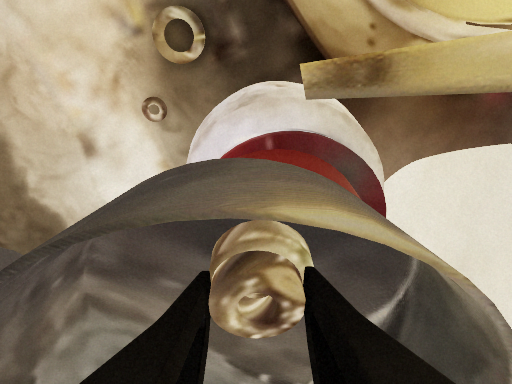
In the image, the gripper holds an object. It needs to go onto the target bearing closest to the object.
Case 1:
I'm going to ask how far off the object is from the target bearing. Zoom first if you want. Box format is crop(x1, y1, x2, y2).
crop(140, 170, 350, 380)
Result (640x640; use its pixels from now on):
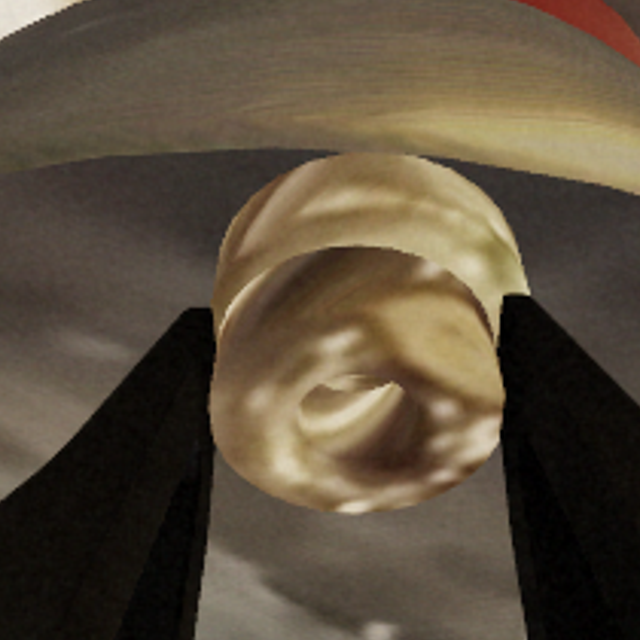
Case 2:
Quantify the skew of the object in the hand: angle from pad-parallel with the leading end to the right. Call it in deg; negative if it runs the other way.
0.0
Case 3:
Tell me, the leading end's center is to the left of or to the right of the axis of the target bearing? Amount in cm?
left, 0.20 cm
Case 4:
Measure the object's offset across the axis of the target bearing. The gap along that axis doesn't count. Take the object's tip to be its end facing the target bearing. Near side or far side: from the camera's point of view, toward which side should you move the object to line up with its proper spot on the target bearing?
Near side
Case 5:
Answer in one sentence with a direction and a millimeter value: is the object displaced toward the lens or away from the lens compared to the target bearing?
It is displaced 2.2 mm away from the lens.
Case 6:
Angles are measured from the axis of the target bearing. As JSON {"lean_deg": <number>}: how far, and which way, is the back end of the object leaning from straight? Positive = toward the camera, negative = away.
{"lean_deg": -2.3}
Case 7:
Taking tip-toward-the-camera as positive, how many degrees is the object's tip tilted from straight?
2.3 degrees
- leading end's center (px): (356, 352)
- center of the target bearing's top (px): (371, 333)
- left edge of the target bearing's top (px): (208, 339)
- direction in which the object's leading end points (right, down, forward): [-0.01, -0.49, 0.87]
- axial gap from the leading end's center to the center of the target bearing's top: 0.09 cm
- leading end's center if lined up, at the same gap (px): (371, 338)
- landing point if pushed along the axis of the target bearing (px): (356, 347)
